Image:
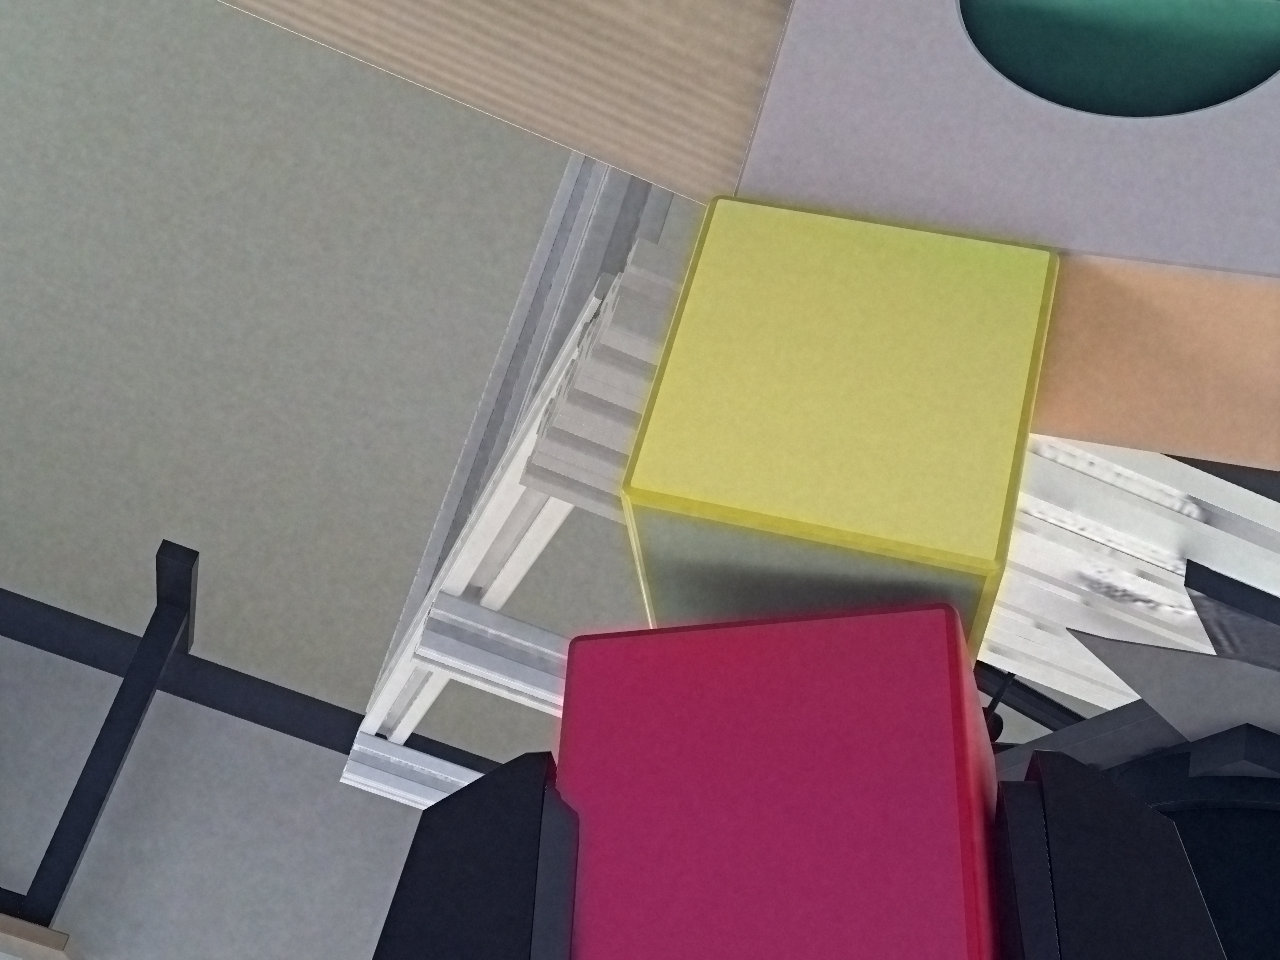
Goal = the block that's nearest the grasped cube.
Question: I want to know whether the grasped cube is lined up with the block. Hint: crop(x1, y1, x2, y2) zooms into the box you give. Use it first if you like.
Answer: crop(490, 190, 1260, 960)
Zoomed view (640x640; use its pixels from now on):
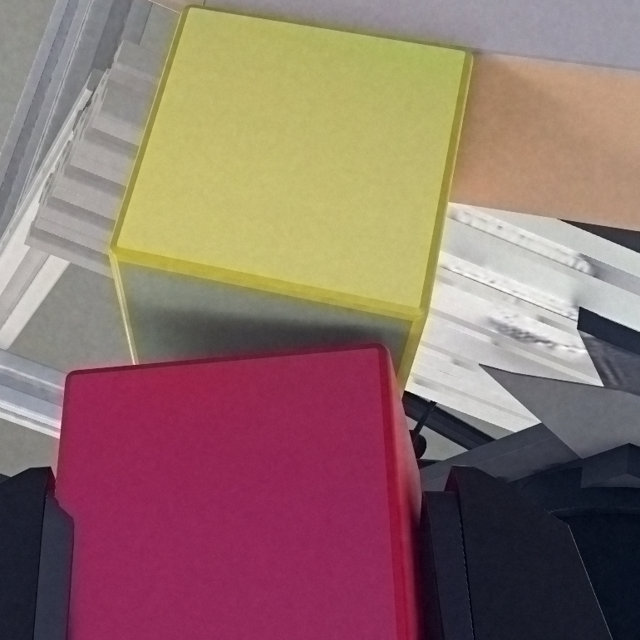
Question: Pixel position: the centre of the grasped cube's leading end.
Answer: x=251, y=419
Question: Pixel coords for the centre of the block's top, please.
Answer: x=260, y=350
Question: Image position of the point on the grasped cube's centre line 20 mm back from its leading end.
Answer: x=251, y=617
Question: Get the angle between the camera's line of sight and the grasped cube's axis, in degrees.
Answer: 65 degrees
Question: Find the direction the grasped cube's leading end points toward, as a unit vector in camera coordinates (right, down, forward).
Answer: [0.06, -0.83, 0.55]
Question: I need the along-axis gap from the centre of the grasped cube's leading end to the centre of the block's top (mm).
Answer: 5.5 mm
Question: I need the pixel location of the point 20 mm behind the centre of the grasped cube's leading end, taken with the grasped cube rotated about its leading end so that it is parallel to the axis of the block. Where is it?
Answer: x=204, y=616
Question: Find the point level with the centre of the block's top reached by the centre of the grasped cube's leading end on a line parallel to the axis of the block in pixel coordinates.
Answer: x=262, y=369
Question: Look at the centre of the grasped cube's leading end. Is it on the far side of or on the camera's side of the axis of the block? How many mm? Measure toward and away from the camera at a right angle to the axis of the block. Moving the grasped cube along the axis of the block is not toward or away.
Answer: Far side, 4.9 mm
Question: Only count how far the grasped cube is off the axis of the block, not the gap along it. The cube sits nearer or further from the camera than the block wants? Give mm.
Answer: Further, 4.9 mm.
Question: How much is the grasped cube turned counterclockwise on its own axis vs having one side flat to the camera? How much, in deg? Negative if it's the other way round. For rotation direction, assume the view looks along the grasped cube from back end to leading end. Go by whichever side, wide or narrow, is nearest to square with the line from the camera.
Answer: 12
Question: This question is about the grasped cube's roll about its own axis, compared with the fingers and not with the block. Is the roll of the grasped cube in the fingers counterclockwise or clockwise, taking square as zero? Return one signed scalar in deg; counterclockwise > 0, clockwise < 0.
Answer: 12
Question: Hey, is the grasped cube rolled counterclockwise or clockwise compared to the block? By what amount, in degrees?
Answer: Counterclockwise, 13 degrees
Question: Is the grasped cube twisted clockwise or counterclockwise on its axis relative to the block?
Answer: Counterclockwise
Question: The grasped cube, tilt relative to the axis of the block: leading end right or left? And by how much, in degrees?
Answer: Left, 12 degrees
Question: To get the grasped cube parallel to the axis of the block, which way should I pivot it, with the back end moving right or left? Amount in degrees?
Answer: Left, 12 degrees
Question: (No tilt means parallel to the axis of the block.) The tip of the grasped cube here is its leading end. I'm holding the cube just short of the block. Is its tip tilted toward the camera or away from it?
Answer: Away from the camera.
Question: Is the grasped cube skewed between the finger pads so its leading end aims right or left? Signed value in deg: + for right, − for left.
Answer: 0
